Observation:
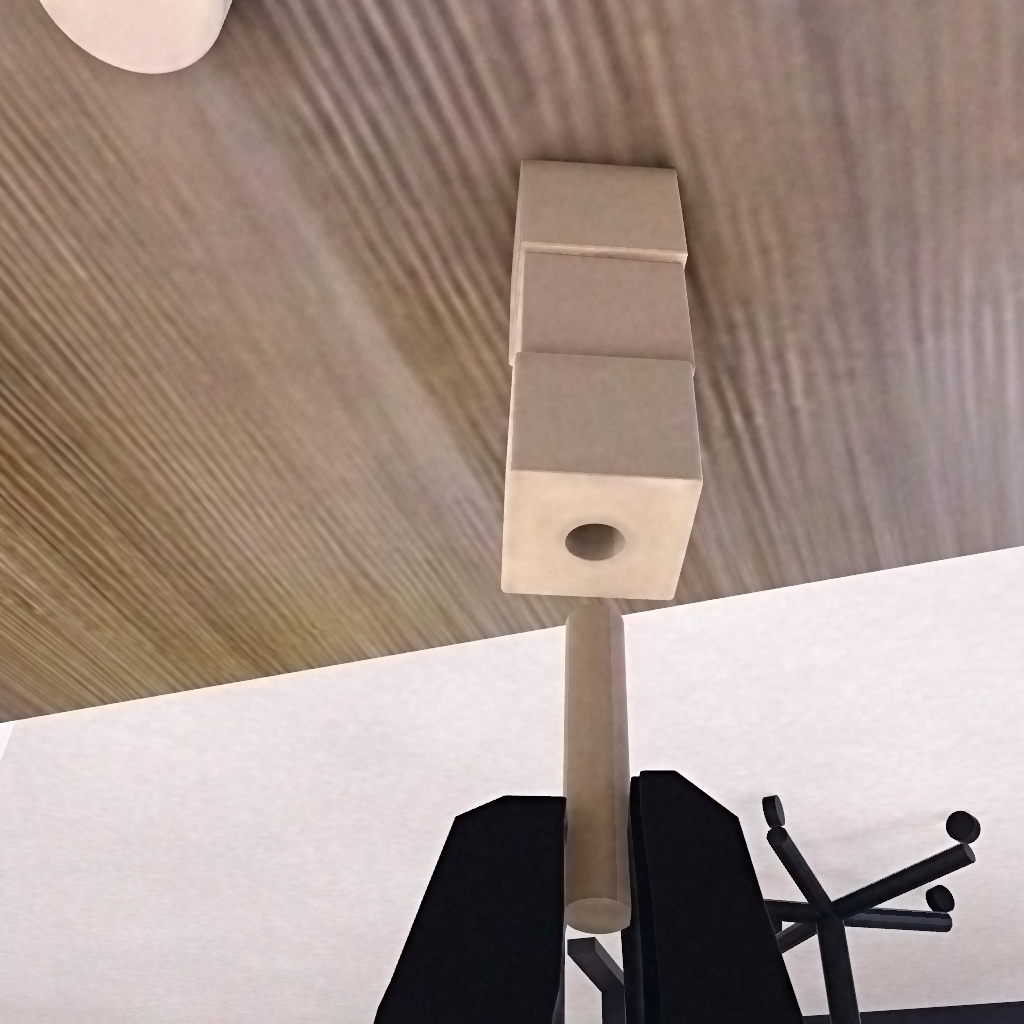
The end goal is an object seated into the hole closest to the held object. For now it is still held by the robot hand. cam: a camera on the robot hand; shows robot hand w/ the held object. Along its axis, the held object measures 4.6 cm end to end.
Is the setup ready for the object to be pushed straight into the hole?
Not yet. Tilt the object's back end 9 degrees farther from the camera, pivoting on its leading end. Then guide it straight in.
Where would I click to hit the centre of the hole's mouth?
[595, 543]
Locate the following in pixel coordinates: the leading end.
[594, 622]
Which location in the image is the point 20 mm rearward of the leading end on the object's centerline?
[596, 732]
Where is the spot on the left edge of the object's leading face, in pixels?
[565, 622]
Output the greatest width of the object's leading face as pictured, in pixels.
58
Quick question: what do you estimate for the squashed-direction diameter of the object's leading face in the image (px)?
40
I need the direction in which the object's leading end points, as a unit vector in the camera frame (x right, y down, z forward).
[0.05, -0.66, 0.75]
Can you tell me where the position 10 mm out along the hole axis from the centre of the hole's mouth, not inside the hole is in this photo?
[596, 595]
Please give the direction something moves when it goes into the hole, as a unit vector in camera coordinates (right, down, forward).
[0.02, -0.77, 0.64]
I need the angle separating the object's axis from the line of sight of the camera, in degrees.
47
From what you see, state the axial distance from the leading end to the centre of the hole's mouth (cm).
1.52
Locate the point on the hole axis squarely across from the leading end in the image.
[597, 623]
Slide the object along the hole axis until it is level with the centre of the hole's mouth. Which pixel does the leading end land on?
[592, 542]
